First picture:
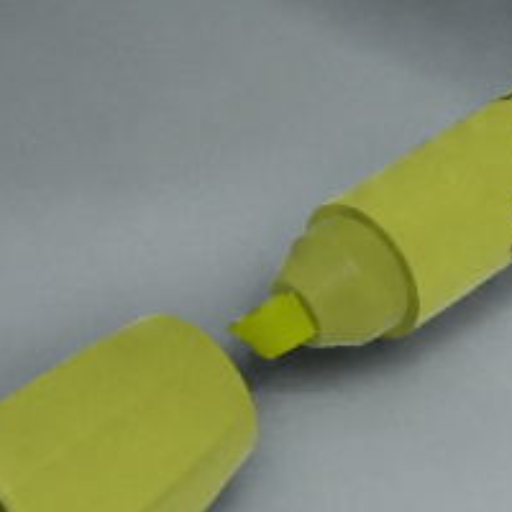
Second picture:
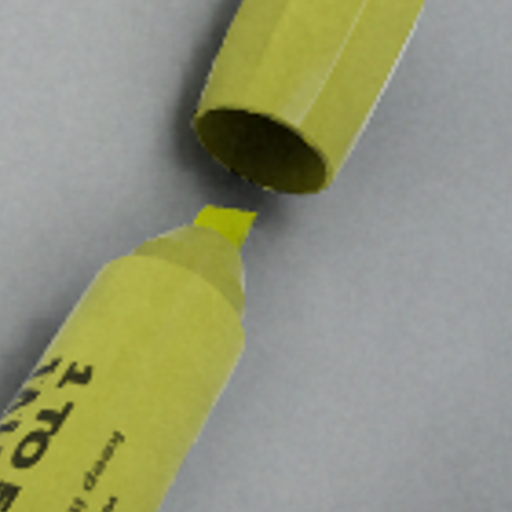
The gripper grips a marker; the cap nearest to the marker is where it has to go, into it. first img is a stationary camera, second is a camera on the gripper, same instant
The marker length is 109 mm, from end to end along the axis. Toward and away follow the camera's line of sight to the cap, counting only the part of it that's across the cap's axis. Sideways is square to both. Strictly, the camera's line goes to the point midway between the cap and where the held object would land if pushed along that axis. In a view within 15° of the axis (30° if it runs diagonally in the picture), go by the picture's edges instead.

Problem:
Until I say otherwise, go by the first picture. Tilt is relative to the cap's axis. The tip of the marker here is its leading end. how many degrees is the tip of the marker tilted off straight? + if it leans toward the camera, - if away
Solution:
-14°

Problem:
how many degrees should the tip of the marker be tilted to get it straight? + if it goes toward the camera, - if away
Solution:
+14°

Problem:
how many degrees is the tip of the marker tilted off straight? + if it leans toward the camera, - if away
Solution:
-14°
